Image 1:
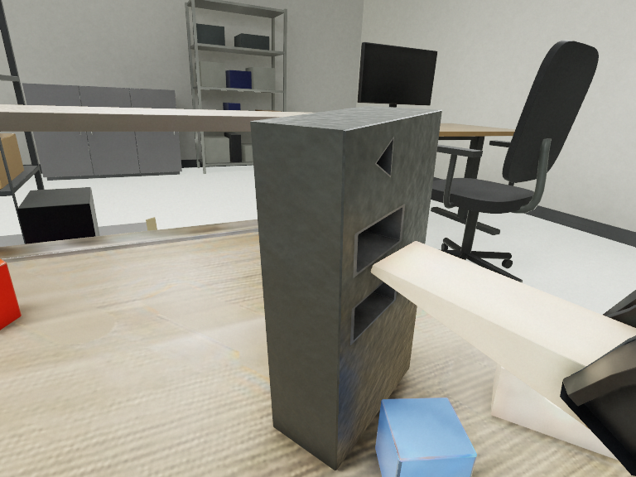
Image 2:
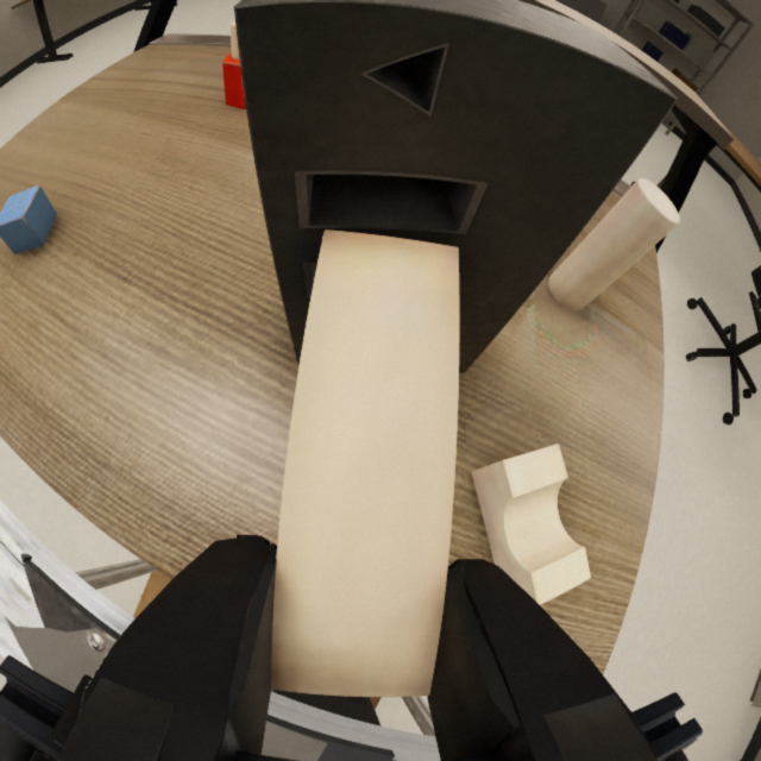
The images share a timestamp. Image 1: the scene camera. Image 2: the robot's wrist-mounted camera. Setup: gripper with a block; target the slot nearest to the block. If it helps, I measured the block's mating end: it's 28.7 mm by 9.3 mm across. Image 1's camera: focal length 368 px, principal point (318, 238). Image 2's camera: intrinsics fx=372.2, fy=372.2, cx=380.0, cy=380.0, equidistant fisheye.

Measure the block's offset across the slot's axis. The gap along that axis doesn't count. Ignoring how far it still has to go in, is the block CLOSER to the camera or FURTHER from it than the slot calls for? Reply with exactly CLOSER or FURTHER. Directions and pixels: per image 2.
FURTHER

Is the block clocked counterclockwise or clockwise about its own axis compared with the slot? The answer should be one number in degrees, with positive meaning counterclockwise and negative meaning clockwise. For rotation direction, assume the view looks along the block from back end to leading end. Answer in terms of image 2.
-0.6

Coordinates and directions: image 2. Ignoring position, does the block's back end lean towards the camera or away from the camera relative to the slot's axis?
away
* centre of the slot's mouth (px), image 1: (381, 237)
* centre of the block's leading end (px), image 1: (393, 254)
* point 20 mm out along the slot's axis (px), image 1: (433, 251)
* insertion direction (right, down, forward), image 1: [-0.80, -0.24, 0.55]
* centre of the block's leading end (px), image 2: (391, 238)
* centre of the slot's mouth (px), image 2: (389, 202)
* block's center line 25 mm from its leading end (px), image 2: (381, 349)
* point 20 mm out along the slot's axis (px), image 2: (397, 278)
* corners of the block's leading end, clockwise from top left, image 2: (324, 225), (459, 245), (453, 254), (325, 235)
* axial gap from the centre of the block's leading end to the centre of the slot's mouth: 5.1 mm
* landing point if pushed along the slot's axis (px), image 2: (390, 221)
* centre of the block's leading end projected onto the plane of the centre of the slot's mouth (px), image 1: (381, 251)
